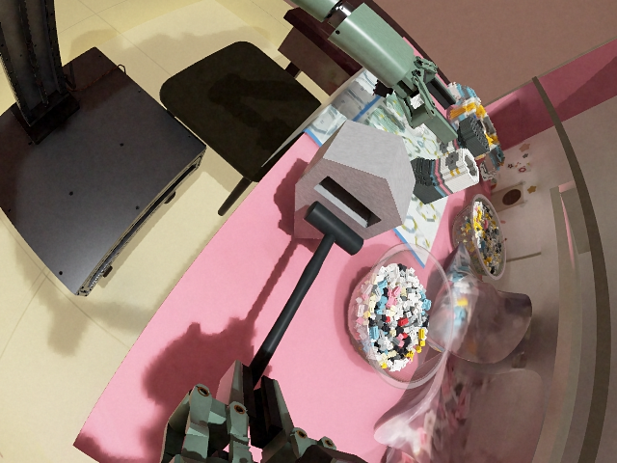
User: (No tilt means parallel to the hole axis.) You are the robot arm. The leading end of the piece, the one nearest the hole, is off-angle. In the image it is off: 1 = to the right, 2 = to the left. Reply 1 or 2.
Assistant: 1
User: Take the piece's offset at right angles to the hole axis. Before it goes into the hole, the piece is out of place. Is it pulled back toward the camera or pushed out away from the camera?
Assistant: Pushed out
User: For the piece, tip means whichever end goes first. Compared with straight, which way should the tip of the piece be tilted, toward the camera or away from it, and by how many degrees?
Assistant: Away from the camera, 4°
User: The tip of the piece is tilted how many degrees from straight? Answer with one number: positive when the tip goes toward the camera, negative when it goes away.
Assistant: +4°
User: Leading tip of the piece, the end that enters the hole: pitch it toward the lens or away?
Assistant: Away
